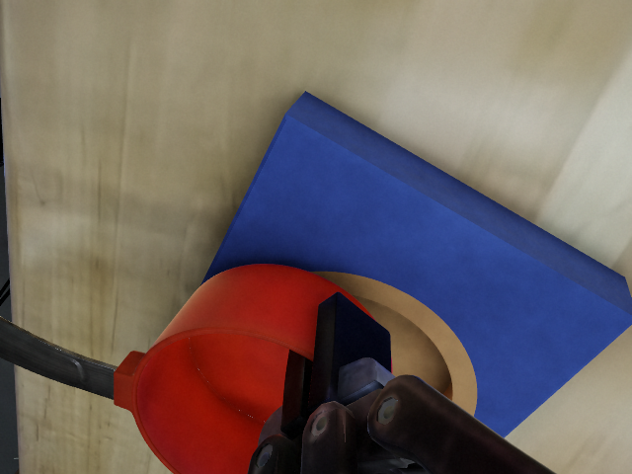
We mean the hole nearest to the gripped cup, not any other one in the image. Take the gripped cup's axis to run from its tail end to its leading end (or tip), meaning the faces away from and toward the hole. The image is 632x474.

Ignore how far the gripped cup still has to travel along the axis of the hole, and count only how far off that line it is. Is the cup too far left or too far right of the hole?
left
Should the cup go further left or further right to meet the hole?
right
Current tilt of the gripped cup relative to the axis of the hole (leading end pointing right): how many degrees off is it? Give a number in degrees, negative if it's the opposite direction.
-1
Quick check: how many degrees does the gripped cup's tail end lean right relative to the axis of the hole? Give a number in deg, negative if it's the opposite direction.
1
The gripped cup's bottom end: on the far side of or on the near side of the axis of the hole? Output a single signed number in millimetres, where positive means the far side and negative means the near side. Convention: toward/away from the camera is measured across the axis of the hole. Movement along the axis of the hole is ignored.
-6.8
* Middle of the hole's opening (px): [341, 382]
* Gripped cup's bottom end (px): [285, 351]
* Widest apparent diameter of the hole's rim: 219 px
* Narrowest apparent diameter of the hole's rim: 158 px
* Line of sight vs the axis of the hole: 45°
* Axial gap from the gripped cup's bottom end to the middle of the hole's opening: 3.4 mm
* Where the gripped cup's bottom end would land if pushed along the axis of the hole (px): [288, 345]
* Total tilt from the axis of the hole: 1°
